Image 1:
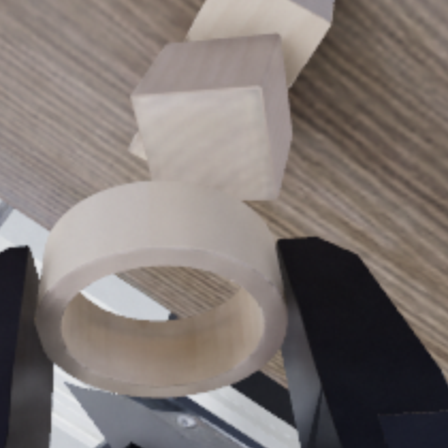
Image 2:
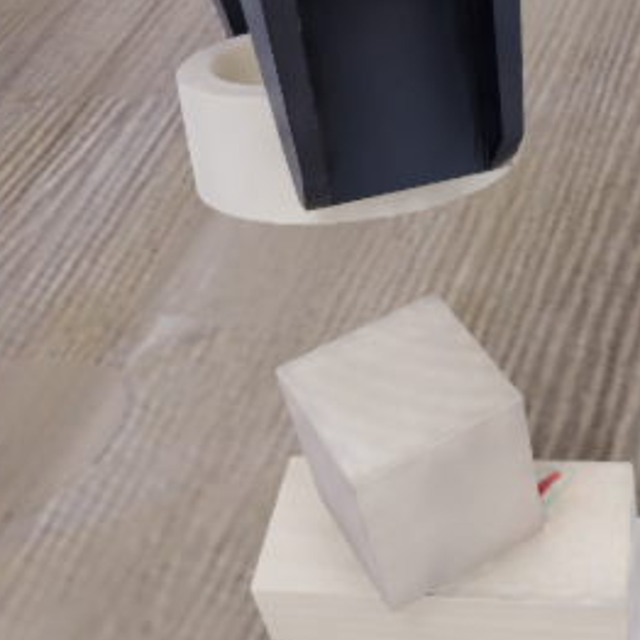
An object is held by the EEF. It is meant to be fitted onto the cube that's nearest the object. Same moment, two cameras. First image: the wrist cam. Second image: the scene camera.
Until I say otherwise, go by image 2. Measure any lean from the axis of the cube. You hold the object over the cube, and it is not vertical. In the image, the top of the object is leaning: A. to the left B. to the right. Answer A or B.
B
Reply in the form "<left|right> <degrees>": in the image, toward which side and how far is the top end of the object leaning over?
right 6.4
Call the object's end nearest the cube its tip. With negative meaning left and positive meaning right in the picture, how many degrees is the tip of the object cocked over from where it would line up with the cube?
-6.4°
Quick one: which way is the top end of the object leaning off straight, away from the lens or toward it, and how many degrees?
Away from the lens, 17.0°
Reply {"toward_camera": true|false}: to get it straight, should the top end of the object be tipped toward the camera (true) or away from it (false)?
{"toward_camera": true}
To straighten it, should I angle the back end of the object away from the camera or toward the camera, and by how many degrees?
Toward the camera, 17.0 degrees
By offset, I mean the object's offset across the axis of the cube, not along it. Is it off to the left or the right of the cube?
right
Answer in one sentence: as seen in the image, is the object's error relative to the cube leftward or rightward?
Its error is rightward.
